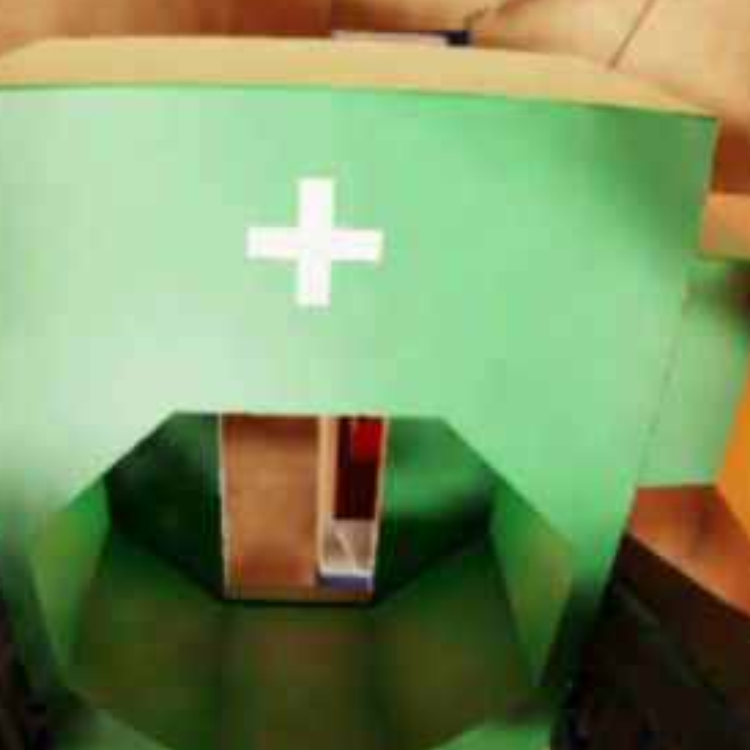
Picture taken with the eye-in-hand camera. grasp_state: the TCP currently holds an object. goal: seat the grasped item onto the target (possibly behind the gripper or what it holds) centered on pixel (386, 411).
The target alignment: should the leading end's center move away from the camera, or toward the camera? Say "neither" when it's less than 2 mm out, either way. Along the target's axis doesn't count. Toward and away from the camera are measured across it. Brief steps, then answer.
Leading end at (301, 447), target at (386, 411)
Gap along the axis ≈ 14.8 mm
Pushed straight on, it lands at (303, 389)
Its miss has a component of 27.0 px toward the camera
Scale that way ≈ 5.99 px/mm
Offset = 27.0 / 5.99 = 4.5 mm
Answer: Away
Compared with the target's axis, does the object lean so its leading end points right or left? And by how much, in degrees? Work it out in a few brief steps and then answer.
Leading end at (301, 447)
30 mm back along its center line: (301, 620)
If it were straight, that would be at (298, 617)
The difference has a component of 2.3 px right
At about 10.38 px/mm, that's 2.3 / 10.38 = 0.2 mm
Its back end leans asin(0.2 / 30) = 0° that way
Answer: 0°
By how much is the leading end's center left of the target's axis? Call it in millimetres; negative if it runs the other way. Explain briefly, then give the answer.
Leading end at (301, 447), target at (386, 411)
Gap along the axis ≈ 14.8 mm
Pushed straight on, it lands at (303, 389)
Its miss has a component of 81.7 px left
Scale that way ≈ 6.97 px/mm
Offset = 81.7 / 6.97 = 11.7 mm
Answer: 11.7
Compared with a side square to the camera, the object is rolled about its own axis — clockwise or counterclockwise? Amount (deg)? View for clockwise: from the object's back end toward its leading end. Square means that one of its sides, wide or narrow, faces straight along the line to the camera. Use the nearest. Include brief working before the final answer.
Across its leading end, its midline runs from (77, 438) to (524, 448)
Square to the camera, that would run from (78, 441) to (525, 444)
So it's rolled about 1° clockwise
Answer: Clockwise, 1°
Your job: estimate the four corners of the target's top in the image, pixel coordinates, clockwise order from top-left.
(338, 274), (452, 277), (425, 523), (329, 523)
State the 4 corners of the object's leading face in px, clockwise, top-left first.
(44, 38), (583, 57), (470, 690), (119, 684)
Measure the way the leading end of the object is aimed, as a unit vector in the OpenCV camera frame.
[-0.03, -0.40, 0.92]
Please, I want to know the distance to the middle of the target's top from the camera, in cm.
11.8 cm
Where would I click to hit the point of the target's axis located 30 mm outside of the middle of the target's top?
(406, 545)
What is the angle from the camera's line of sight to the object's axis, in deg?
34°
